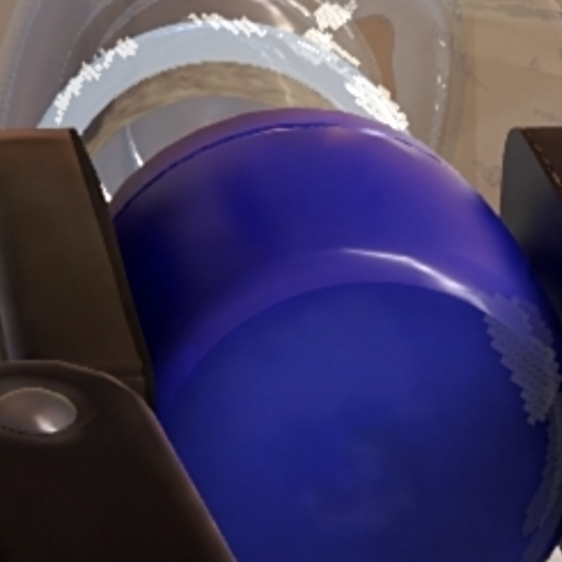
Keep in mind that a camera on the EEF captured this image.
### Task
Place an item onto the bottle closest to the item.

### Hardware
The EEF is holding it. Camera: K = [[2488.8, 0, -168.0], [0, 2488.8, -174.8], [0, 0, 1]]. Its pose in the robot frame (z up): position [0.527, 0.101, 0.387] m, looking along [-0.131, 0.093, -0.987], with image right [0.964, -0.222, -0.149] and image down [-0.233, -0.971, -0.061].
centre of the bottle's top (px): [222, 255]
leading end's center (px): [282, 306]
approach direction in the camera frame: [0.15, 0.06, 0.99]
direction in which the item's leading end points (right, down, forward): [-0.03, -0.26, 0.96]
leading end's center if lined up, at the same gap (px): [223, 275]
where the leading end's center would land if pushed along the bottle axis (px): [277, 284]
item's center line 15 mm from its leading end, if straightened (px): [290, 338]

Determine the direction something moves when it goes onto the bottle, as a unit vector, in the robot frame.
[0.00, 0.00, -1.00]

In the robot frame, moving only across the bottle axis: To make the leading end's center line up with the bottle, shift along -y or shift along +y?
+y

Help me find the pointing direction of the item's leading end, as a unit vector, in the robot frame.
[-0.10, 0.35, -0.93]

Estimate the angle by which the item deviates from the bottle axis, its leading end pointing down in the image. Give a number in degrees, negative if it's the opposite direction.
-19

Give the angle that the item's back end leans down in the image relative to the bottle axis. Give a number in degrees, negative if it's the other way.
19

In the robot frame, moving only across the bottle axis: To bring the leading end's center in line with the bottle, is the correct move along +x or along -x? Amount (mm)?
3.4 mm -x

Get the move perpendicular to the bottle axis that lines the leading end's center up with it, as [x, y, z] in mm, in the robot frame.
[-3.4, 2.8, 0.0]

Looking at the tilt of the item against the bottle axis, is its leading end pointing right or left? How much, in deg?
10° left

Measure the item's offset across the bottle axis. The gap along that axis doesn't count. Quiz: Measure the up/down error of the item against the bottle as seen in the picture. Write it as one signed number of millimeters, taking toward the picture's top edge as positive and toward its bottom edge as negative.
-2.0 mm

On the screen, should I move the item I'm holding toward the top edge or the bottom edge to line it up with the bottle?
top
